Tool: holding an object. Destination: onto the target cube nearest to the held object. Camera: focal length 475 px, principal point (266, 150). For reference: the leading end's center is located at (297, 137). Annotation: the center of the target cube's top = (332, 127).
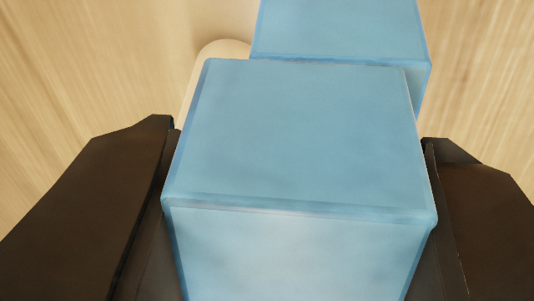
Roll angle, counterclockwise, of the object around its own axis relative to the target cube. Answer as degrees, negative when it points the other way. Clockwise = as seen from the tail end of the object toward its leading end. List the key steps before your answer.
Across its leading end, its midline runs from (211, 131) to (386, 142)
Matched to the target cube, that would run from (211, 133) to (386, 140)
So it's rolled about 1° clockwise
Answer: -1
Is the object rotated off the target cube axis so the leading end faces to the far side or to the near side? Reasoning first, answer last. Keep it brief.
If it were straight, the object would be seen about 46° from end-on
It's seen about 41° from end-on
Its tail end leans 46 - 41 = 5° to the near side, so its leading end points to the far side
Answer: Far side
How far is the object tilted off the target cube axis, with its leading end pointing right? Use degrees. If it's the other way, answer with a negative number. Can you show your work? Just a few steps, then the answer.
Leading end at (297, 137)
20 mm back along its center line: (292, 231)
If it were straight, that would be at (290, 238)
The difference has a component of 2.6 px right
At about 7.12 px/mm, that's 2.6 / 7.12 = 0.4 mm
Its tail end leans asin(0.4 / 20) = 1° that way, so its leading end points left
Answer: -1
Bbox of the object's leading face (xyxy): [204, 54, 404, 202]
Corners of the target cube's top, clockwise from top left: (246, 54), (437, 62), (400, 184), (255, 175)
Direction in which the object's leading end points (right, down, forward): [0.08, -0.68, 0.73]
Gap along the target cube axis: 2.6 mm
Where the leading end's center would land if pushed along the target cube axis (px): (298, 126)
